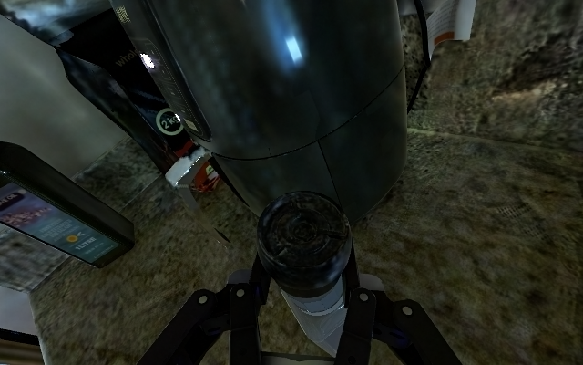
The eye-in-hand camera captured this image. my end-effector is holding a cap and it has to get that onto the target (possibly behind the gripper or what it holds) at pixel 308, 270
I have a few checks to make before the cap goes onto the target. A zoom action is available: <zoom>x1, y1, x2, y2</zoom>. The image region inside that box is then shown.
<zoom>240, 220, 380, 360</zoom>
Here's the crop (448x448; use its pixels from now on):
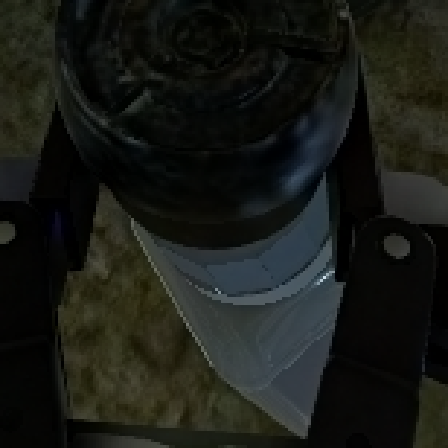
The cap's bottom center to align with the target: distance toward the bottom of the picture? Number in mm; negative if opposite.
3
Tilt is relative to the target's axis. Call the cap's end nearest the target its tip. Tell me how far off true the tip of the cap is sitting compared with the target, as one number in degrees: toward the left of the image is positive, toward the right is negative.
13°
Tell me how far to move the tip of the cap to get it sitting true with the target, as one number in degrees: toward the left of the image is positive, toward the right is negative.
-13°
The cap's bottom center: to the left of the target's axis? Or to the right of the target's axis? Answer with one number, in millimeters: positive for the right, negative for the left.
0
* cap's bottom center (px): [212, 132]
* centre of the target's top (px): [220, 159]
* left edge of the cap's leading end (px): [98, 135]
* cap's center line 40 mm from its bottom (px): [202, 22]
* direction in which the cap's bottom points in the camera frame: [0.08, 0.69, 0.72]
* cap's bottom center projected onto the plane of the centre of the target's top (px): [219, 143]
